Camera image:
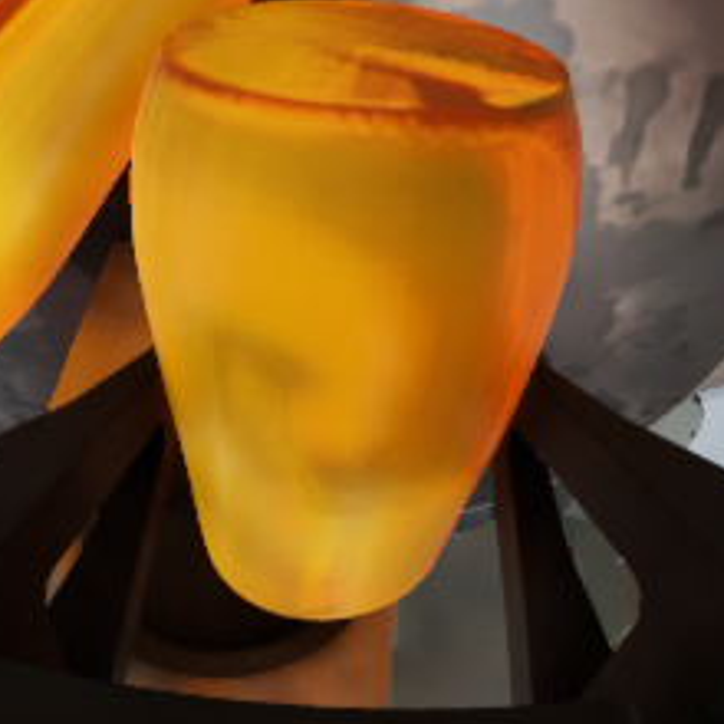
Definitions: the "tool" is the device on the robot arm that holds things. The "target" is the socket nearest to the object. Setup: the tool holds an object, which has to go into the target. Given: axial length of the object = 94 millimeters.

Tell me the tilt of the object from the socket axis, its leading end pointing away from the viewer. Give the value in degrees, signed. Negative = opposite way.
-11
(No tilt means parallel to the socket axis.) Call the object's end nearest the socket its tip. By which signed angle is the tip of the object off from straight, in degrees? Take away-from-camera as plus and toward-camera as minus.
-11°
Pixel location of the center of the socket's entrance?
(228, 549)
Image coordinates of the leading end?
(325, 529)
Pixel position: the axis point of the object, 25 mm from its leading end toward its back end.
(334, 445)
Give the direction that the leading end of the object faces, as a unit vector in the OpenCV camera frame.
[-0.04, 0.87, 0.49]
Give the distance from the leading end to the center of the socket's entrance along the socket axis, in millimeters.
12.4
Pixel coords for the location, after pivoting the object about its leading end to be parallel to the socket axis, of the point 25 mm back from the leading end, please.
(332, 468)
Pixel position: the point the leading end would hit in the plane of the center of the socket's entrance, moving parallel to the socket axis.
(322, 552)
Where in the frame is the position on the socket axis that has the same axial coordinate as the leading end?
(224, 525)
